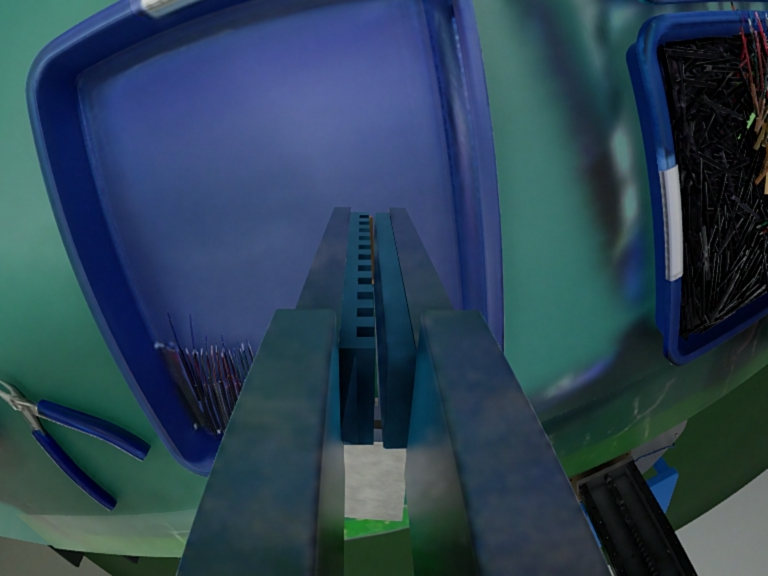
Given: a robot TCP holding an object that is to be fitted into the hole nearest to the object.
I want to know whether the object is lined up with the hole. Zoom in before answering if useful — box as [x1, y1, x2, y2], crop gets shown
[330, 360, 430, 460]
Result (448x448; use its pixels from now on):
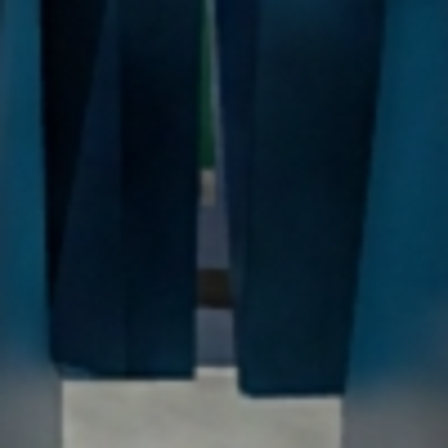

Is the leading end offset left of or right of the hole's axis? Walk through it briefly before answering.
Leading end at [179, 198], hole at [195, 287]
Gap along the axis ≈ 0.7 mm
Pushed straight in, it lands at [180, 206]
Its miss has a component of 15.5 px left
Scale that way ≈ 16.53 px/mm
Offset = 15.5 / 16.53 = 0.9 mm
Answer: left

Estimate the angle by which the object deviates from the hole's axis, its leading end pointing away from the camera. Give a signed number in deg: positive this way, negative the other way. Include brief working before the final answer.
Leading end at [179, 198]
10 mm back along its center line: [177, 76]
If it were straight, that would be at [179, 73]
The difference has a component of 3.1 px closer to the camera
At about 10.49 px/mm, that's 3.1 / 10.49 = 0.3 mm
Its rear end leans asin(0.3 / 10) = 2° that way, so its leading end points farther from the camera
Answer: 2

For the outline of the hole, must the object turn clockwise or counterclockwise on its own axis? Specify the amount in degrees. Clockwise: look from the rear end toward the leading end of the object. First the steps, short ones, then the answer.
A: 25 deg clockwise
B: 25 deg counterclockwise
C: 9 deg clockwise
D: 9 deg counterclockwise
Across its leading end, its midline runs from [145, 192] to [214, 204]
Matched to the hole, that would run from [144, 196] to [215, 200]
So it's rolled about 9° clockwise
Answer: D

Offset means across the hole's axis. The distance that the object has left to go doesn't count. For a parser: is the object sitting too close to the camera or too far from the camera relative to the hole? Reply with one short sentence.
It is too far from the camera.

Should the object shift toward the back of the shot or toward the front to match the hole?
Toward the front

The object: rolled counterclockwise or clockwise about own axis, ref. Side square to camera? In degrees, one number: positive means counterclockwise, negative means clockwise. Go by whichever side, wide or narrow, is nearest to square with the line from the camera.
-15
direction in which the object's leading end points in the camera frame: [-0.01, 0.89, 0.45]
